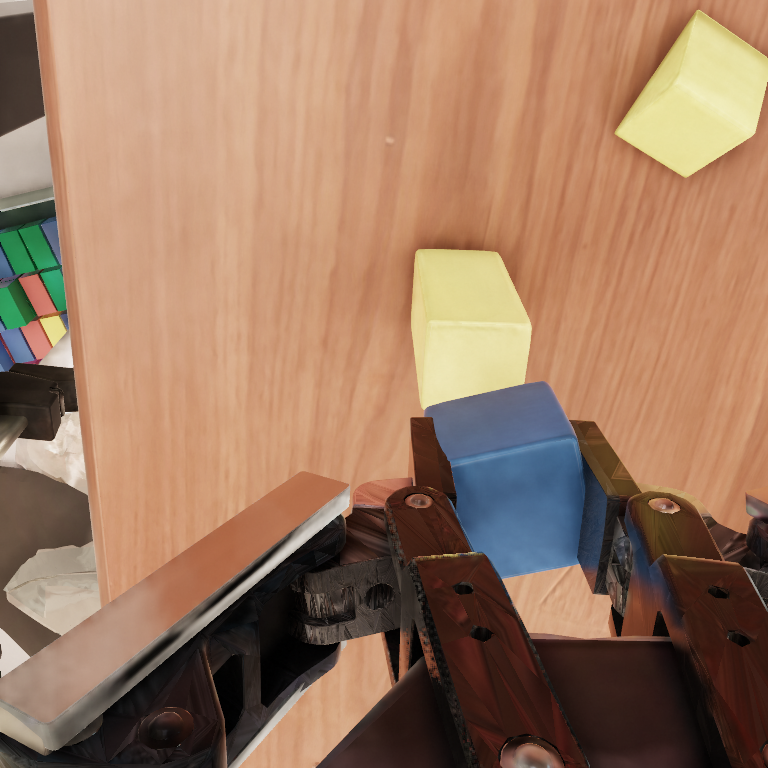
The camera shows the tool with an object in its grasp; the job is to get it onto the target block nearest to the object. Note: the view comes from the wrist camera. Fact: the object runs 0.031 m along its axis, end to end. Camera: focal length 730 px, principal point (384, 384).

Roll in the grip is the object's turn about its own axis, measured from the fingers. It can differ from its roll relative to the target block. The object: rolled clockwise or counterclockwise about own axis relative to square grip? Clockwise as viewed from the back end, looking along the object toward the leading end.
counterclockwise

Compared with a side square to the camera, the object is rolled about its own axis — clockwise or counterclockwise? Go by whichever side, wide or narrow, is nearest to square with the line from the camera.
clockwise

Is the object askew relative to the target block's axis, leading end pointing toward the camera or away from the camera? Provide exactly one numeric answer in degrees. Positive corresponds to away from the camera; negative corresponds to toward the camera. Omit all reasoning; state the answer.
7.6

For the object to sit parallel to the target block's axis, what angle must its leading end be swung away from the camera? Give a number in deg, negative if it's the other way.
-7.6

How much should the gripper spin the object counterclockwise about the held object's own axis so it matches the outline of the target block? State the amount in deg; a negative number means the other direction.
-15.6

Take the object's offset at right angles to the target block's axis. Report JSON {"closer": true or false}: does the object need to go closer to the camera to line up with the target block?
{"closer": true}

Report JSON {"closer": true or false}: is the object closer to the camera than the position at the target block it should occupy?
{"closer": false}

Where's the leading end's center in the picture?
(494, 447)

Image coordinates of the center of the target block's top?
(475, 370)

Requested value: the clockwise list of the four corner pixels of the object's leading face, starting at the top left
(420, 403), (547, 376), (566, 488), (446, 512)

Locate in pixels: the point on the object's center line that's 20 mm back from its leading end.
(506, 489)

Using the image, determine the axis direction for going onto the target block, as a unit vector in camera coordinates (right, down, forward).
[-0.02, -0.49, 0.87]

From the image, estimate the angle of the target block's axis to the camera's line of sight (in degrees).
29.6°

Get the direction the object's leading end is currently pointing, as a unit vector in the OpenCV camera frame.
[0.01, -0.38, 0.93]

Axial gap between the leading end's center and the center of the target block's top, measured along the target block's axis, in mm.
34.1 mm

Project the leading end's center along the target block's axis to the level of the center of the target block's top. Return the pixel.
(476, 377)

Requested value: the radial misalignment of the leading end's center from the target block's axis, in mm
2.4 mm
